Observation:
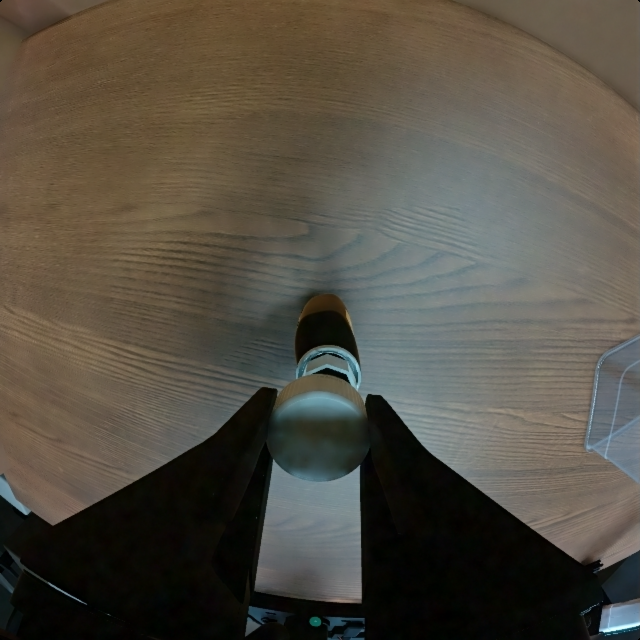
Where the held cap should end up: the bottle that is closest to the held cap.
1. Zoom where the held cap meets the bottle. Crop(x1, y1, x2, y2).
crop(210, 270, 420, 480)
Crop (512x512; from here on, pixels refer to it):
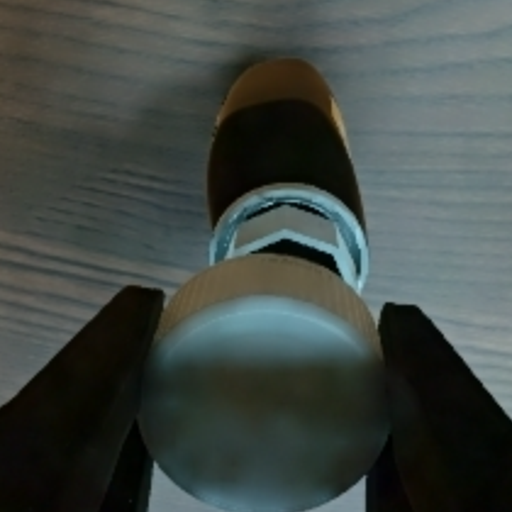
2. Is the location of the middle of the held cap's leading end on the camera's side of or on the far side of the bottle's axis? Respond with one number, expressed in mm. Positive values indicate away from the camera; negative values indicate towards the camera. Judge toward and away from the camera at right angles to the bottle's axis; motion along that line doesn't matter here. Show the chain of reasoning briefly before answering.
Leading end at (266, 360), bottle at (287, 296)
Gap along the axis ≈ 30.1 mm
Pushed straight on, it lands at (272, 267)
Its miss has a component of 28.7 px towards the camera
Scale that way ≈ 5.37 px/mm
Offset = 28.7 / 5.37 = 5.3 mm
Answer: -5.3
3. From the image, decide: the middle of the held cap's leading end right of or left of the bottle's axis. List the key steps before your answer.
Leading end at (266, 360), bottle at (287, 296)
Gap along the axis ≈ 30.1 mm
Pushed straight on, it lands at (272, 267)
Its miss has a component of 15.7 px left
Scale that way ≈ 5.98 px/mm
Offset = 15.7 / 5.98 = 2.6 mm
Answer: left
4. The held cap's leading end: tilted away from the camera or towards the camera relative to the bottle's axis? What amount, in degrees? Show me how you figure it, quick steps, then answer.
Leading end at (266, 360)
10 mm back along its center line: (264, 395)
If it were straight, that would be at (263, 403)
The difference has a component of 7.8 px towards the camera
At about 6.89 px/mm, that's 7.8 / 6.89 = 1.1 mm
Its rear end leans asin(1.1 / 10) = 6° that way, so its leading end points away from the camera
Answer: away, 6 degrees
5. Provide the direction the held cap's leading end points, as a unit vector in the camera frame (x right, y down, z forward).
[0.02, -0.11, 0.99]
